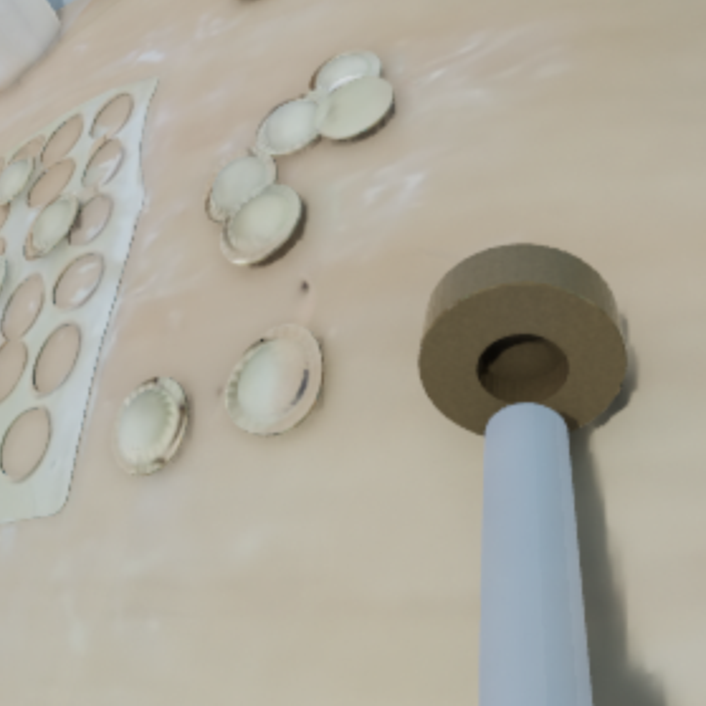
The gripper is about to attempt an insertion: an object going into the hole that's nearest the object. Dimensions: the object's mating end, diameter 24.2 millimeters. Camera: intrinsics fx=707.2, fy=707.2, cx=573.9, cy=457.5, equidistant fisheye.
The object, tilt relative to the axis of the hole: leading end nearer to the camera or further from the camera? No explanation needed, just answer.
Further
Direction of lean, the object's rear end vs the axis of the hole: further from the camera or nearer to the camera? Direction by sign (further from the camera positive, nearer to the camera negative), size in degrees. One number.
-4
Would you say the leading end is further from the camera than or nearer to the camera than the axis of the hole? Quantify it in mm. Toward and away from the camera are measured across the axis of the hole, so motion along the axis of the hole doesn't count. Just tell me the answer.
Further, 4.4 mm
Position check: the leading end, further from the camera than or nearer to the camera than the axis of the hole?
Further
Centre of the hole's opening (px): [522, 370]
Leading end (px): [526, 434]
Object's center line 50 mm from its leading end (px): [530, 571]
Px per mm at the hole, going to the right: 3.2
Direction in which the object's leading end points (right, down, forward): [-0.07, -0.69, 0.72]
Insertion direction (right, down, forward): [-0.07, -0.74, 0.67]
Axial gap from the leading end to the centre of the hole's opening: 23.6 mm
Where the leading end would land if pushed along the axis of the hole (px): [524, 381]
